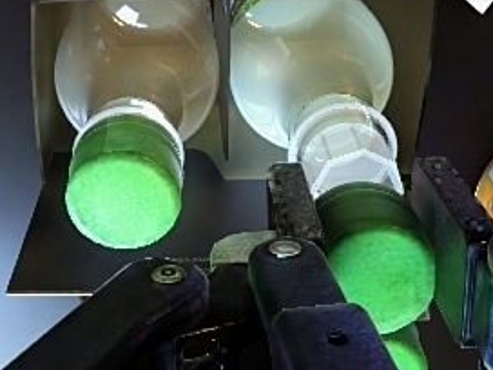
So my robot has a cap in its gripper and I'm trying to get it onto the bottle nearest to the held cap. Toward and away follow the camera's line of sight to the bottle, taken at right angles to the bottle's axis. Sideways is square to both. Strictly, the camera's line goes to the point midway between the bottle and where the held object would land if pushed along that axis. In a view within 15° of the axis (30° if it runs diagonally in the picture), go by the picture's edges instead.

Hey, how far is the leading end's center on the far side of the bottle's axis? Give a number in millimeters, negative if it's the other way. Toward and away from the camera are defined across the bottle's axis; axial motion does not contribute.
2.6

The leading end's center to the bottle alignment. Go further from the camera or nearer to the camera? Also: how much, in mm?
nearer, 2.6 mm

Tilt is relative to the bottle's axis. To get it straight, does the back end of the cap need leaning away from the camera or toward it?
Away from the camera

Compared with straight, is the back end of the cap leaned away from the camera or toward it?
Toward the camera

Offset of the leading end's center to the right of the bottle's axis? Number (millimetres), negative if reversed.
-3.4

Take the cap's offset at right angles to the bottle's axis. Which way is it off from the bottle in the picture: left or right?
Left

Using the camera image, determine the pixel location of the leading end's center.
[358, 237]

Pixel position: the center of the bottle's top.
[357, 190]

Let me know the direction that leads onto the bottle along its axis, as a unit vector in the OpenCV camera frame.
[-0.04, -0.42, 0.91]

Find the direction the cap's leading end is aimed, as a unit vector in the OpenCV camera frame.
[-0.01, -0.31, 0.95]

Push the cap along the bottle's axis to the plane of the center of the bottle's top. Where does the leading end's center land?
[346, 205]

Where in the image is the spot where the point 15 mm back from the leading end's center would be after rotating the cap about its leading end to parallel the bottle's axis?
[373, 281]
